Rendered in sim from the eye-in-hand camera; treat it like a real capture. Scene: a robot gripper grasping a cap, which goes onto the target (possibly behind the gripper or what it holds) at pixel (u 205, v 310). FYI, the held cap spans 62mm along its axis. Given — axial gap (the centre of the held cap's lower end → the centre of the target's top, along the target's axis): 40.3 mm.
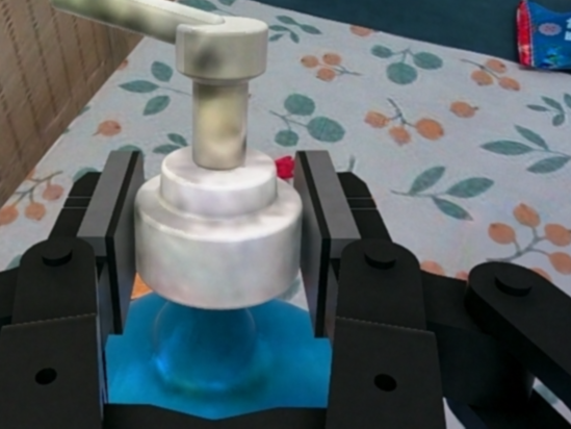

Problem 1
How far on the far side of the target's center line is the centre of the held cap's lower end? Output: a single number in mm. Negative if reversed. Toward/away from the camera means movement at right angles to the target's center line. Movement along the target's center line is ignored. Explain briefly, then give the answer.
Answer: Lower end at x=216, y=262, target at x=205, y=310
Gap along the axis ≈ 40.3 mm
Pushed straight on, it lands at x=212, y=348
Its miss has a component of 38.0 px toward the camera
Scale that way ≈ 3.38 px/mm
Offset = 38.0 / 3.38 = 11.2 mm
Final answer: -11.2
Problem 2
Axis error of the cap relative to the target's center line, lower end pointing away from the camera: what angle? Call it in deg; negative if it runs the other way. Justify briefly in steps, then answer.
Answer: If it were straight, the cap would be seen about 34° from end-on
It's seen about 59° from end-on
Its top leans 59 - 34 = 25° away from the camera, so its lower end points toward the camera
Final answer: -25
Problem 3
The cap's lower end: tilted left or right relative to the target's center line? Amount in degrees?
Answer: 1° right
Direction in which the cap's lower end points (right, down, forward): [-0.01, 0.94, 0.33]
